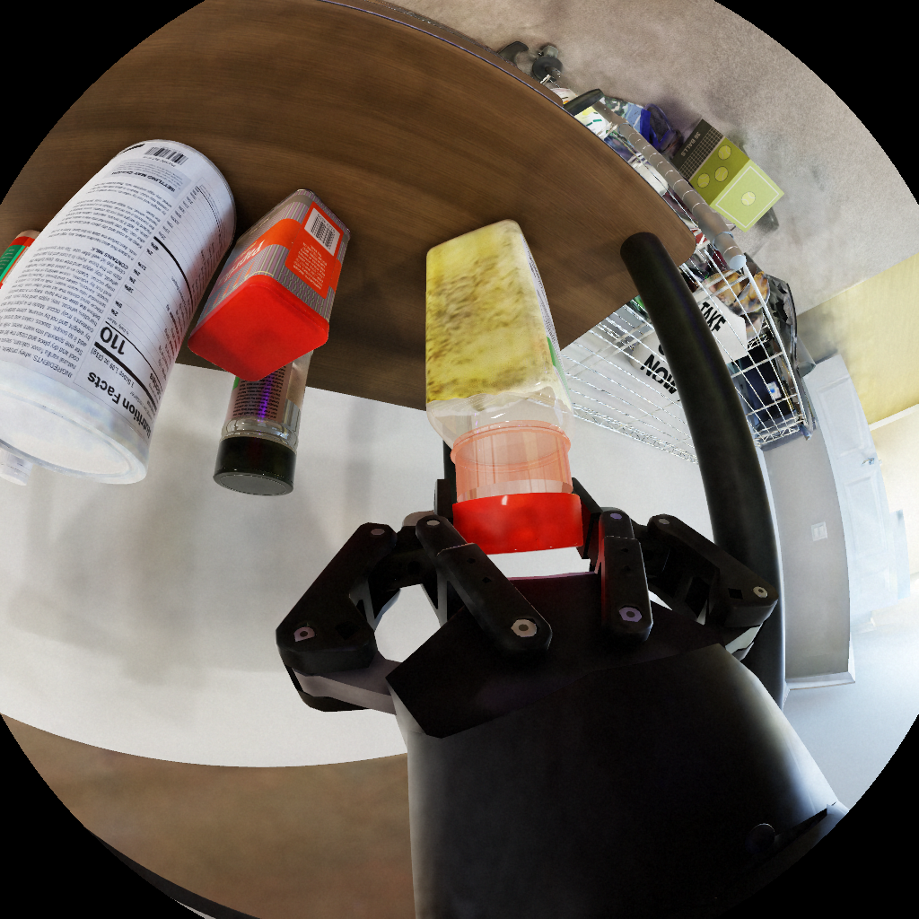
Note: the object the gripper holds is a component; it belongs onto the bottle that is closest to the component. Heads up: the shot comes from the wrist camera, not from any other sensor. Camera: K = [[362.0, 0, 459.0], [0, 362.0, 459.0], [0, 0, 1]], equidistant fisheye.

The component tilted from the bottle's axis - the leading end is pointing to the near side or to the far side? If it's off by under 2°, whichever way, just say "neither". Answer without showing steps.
near side

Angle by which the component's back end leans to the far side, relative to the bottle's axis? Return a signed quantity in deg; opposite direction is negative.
5

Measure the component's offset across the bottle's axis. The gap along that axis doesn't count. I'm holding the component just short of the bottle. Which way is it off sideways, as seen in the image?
Left.

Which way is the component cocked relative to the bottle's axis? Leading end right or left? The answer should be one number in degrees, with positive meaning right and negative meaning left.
1

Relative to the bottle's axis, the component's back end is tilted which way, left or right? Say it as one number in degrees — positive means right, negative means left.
-1

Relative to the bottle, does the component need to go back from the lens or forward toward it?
Forward toward the lens, 2.1 mm.

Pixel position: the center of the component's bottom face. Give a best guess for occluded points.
(513, 504)

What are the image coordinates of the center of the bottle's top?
(511, 455)

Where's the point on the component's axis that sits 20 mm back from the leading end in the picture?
(517, 552)

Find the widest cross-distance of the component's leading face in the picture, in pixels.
132 px

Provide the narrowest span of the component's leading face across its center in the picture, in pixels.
18 px

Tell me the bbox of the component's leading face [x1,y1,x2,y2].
[448, 491, 579, 512]

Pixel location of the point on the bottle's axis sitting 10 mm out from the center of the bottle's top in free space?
(513, 477)

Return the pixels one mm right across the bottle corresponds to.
2.3

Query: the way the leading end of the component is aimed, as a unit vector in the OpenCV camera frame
[-0.05, -0.96, 0.26]

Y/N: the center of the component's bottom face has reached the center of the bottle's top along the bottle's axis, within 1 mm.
no

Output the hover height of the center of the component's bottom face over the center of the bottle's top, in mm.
21.0 mm

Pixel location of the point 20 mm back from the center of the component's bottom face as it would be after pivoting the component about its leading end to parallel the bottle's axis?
(517, 551)

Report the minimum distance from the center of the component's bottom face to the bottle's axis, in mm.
2.3 mm
